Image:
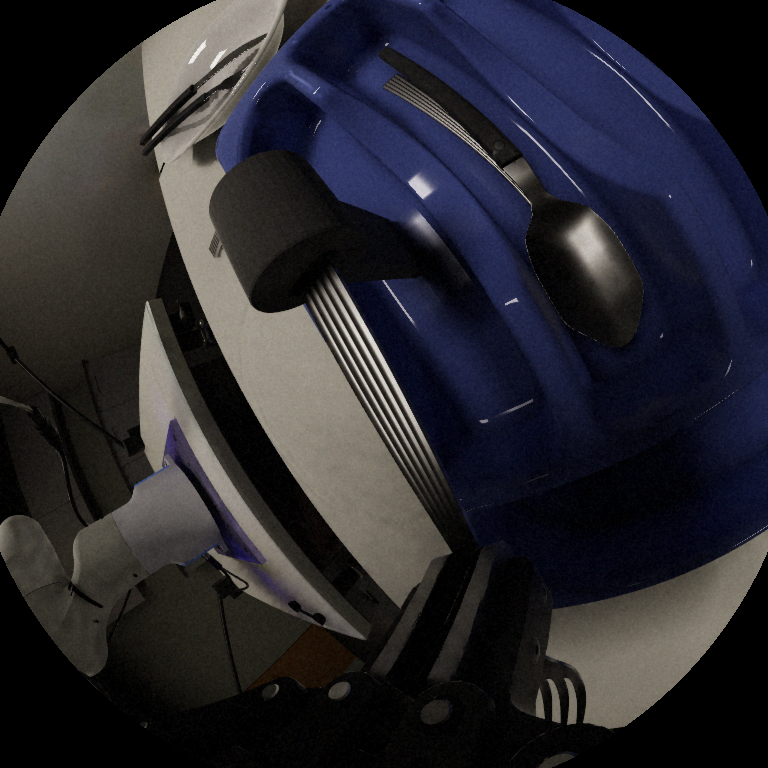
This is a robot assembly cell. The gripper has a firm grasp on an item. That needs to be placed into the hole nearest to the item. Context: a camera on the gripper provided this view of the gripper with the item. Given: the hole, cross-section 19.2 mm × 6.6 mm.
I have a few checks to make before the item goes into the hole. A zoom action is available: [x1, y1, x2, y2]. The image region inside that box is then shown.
[200, 210, 480, 490]
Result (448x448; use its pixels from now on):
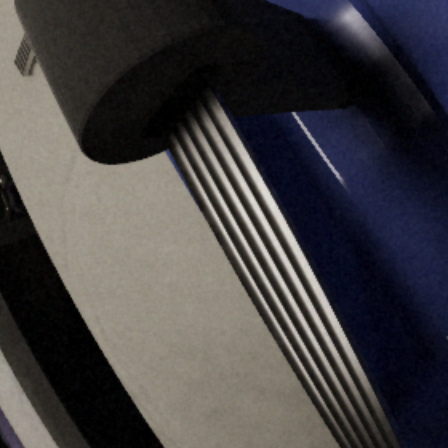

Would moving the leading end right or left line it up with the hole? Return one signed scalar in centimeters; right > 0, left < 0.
0.0

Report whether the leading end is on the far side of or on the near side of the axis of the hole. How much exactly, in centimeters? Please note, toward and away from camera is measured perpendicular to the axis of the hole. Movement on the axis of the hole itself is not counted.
0.1 cm to the far side

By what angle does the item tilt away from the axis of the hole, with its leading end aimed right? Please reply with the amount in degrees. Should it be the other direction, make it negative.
2

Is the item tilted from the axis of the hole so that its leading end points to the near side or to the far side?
Far side

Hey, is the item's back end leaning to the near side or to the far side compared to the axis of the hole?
Near side
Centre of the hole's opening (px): [177, 103]
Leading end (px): [185, 110]
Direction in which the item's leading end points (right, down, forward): [-0.49, -0.86, 0.15]
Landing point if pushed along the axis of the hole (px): [180, 103]
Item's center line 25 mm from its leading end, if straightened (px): [262, 235]
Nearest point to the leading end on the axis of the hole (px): [181, 110]
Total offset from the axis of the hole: 0.1 cm
